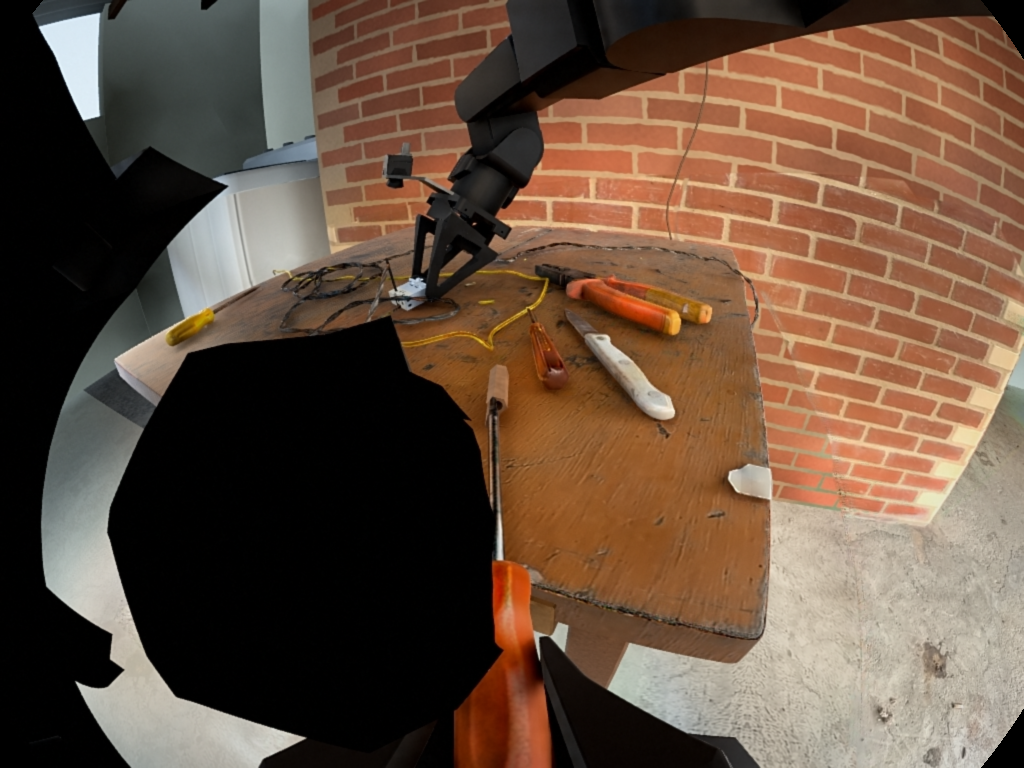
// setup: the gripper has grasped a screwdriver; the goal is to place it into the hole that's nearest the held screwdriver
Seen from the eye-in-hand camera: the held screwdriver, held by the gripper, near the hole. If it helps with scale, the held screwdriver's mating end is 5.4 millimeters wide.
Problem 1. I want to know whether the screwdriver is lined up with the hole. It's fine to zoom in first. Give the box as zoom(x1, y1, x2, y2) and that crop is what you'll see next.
zoom(450, 330, 550, 430)
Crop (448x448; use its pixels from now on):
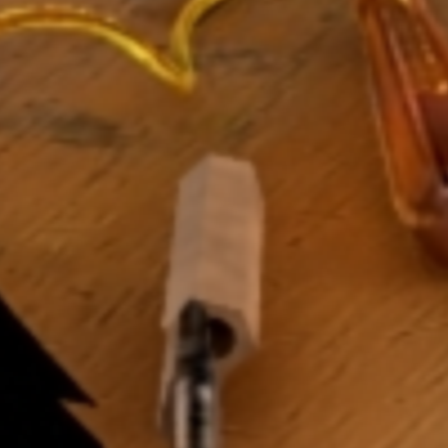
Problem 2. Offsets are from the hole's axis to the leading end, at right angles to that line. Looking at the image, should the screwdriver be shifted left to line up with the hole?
No
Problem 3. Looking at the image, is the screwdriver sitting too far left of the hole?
Yes
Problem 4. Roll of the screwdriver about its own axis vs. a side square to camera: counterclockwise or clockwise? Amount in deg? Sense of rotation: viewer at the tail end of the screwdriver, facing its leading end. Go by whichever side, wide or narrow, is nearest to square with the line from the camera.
Can't tell exactly from this view: somewhere between 21 degrees clockwise and 7 degrees counterclockwise. A closer look or another angle would help.
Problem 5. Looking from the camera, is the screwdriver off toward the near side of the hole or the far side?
Near side
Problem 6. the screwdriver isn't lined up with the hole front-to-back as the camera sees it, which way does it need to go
back, away from the camera
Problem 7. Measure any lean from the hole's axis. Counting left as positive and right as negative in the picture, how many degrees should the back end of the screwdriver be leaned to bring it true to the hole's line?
4°
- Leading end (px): (192, 300)
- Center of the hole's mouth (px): (209, 338)
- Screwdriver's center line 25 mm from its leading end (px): (196, 431)
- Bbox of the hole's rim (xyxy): [183, 316, 236, 360]
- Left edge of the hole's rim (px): (183, 336)
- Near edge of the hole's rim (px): (211, 316)
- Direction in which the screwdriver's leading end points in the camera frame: [-0.05, -0.53, 0.84]
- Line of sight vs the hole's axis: 34 degrees
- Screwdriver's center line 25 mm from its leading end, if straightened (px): (180, 427)
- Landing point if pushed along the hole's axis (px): (194, 286)
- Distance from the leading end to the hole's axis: 7.7 mm
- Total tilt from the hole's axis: 4 degrees
